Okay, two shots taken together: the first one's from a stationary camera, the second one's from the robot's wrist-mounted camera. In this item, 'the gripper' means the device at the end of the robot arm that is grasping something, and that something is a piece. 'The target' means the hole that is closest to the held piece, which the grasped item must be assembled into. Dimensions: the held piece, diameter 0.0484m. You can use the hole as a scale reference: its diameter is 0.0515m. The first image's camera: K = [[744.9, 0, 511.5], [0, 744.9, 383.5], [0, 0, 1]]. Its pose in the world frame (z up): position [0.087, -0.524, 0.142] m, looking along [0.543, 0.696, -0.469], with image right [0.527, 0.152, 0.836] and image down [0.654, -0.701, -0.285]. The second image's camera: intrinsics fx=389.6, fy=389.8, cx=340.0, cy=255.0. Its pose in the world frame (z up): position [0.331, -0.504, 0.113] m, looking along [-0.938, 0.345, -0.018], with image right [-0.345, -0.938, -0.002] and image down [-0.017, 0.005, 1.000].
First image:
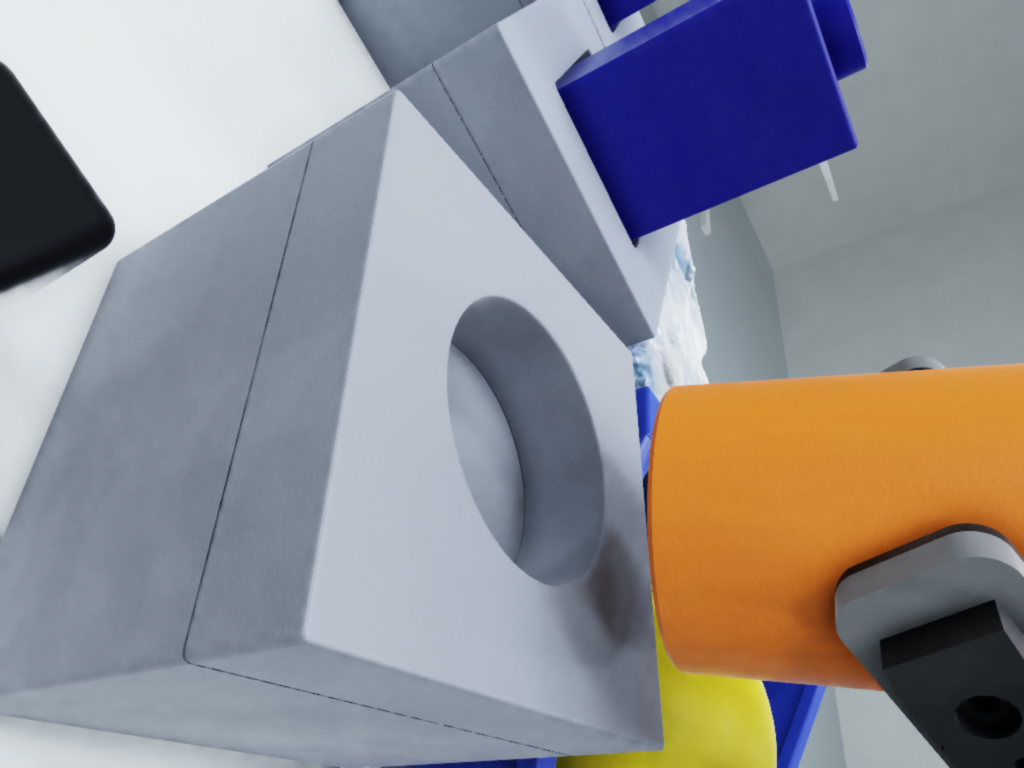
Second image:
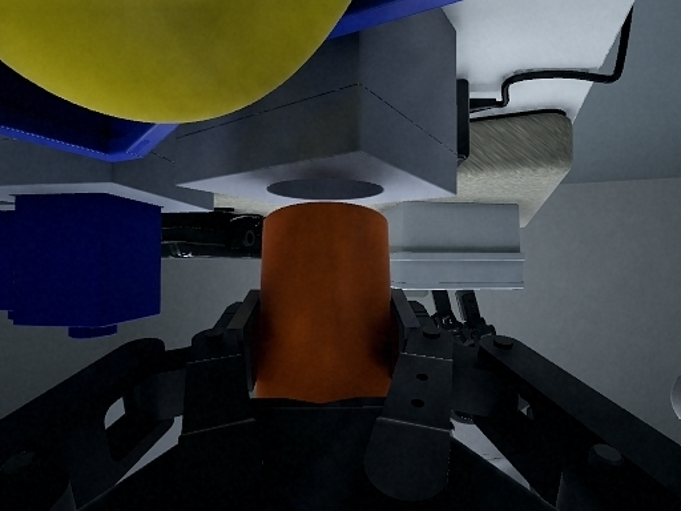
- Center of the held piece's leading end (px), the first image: (680, 524)
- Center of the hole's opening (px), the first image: (538, 435)
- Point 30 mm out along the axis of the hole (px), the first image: (698, 387)
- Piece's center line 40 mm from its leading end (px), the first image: (943, 527)
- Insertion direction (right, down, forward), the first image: [-0.84, 0.28, 0.47]
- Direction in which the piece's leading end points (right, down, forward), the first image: [-0.91, 0.07, 0.40]
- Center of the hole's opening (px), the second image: (325, 191)
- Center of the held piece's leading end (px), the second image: (325, 225)
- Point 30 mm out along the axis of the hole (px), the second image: (325, 257)
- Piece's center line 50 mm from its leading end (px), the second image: (326, 356)
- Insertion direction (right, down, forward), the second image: [0.00, -1.00, 0.02]
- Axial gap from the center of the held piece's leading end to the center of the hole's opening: 18 mm
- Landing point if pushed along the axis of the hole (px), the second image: (326, 180)
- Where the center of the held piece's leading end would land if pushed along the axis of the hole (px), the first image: (590, 543)
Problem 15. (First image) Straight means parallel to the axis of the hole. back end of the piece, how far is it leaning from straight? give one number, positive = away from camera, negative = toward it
+6°
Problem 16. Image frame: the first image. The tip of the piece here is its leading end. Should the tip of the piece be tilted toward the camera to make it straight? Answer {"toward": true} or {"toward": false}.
{"toward": false}
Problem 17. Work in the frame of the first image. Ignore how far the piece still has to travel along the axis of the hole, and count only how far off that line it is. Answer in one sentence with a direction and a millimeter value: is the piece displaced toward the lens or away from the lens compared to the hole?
It is displaced 10 mm away from the lens.
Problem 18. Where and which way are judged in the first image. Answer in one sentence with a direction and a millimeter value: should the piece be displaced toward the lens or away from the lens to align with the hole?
It should be displaced 10 mm toward the lens.
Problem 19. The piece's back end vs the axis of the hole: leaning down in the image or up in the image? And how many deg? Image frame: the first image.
Down, 13 deg
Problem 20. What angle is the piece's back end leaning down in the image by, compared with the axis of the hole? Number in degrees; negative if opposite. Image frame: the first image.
13
